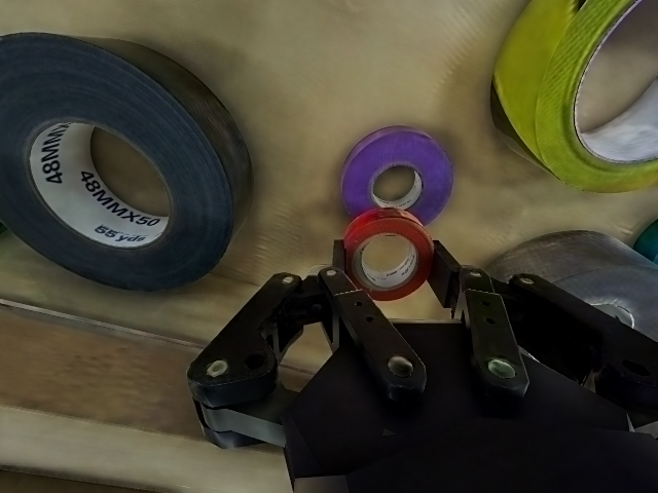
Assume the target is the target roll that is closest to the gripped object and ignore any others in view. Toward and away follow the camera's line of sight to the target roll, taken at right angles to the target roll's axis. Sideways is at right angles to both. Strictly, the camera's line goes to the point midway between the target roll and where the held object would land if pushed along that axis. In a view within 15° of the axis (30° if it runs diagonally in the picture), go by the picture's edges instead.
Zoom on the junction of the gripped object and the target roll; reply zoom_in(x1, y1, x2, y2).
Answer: zoom_in(250, 90, 490, 330)
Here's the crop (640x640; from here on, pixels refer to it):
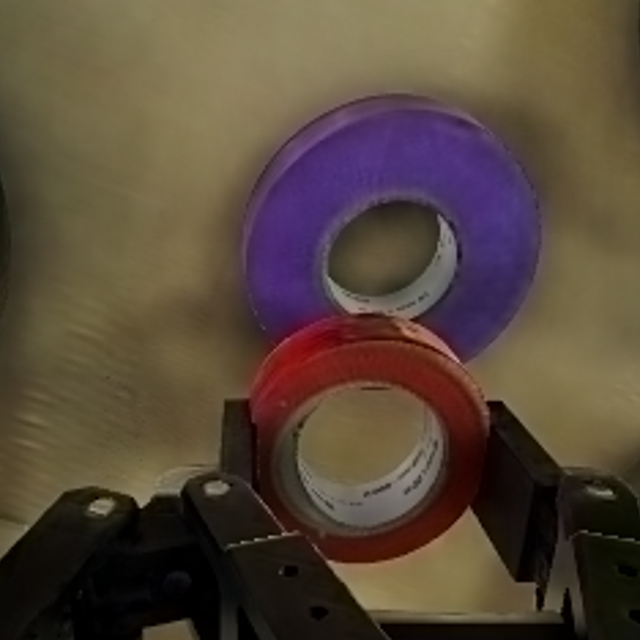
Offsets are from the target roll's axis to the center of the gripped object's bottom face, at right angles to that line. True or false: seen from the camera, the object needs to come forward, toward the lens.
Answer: True
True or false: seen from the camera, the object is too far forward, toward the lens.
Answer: False
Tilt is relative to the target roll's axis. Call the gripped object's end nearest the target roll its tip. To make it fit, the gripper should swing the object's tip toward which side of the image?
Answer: Right
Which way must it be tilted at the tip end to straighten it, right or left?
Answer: right
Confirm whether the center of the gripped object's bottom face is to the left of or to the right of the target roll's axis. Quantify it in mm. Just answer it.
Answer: left, 19 mm
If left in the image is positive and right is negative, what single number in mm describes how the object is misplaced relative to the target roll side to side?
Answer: +19 mm
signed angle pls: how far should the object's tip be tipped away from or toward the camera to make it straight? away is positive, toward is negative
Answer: -7°
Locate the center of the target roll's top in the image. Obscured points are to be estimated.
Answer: [392, 266]
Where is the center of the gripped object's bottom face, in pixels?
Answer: [355, 423]
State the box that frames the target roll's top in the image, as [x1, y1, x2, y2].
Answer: [246, 111, 541, 390]
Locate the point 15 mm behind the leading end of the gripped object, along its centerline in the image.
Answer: [366, 455]
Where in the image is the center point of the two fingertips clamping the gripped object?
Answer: [355, 434]
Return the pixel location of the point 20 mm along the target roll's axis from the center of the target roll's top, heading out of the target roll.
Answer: [407, 299]
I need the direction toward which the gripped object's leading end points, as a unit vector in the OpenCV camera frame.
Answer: [0.02, -0.43, 0.90]
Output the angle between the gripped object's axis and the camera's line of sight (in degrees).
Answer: 28°
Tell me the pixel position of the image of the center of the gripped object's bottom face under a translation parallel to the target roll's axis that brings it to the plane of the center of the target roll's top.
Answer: [336, 342]
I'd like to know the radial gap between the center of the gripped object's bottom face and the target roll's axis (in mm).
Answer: 25 mm
